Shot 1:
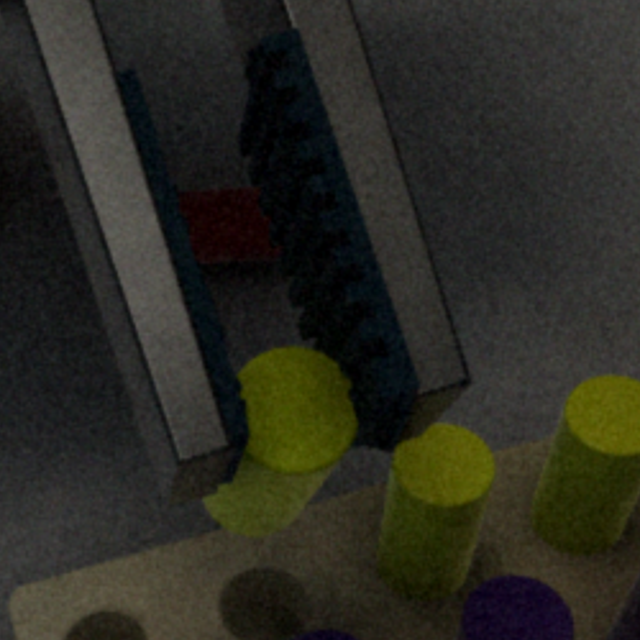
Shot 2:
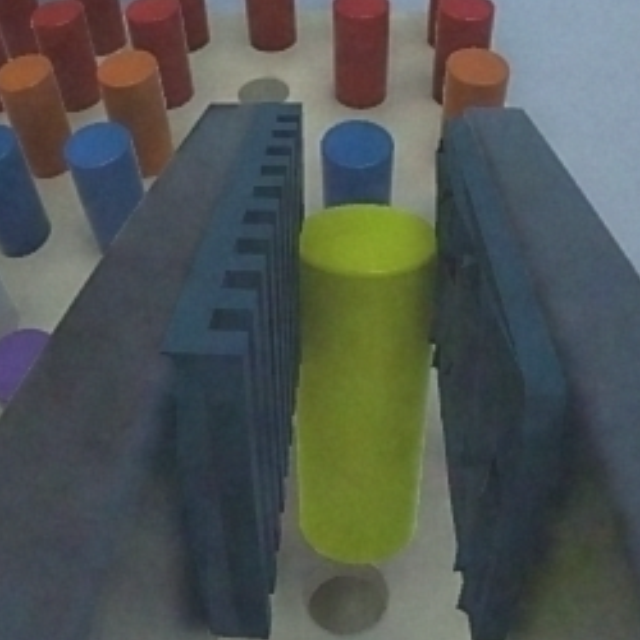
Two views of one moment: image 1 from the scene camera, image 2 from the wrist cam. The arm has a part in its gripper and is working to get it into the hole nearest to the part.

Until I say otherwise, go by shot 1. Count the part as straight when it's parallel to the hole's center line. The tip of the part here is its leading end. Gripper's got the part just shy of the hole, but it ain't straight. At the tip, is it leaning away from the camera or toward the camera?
Away

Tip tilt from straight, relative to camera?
21° away from the camera.

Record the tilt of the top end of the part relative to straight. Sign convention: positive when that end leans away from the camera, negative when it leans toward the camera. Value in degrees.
-21°

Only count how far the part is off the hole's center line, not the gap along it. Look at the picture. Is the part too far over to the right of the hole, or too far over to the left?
left

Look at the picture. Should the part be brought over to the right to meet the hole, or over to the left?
right

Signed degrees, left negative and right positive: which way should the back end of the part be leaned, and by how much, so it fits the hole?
-6°
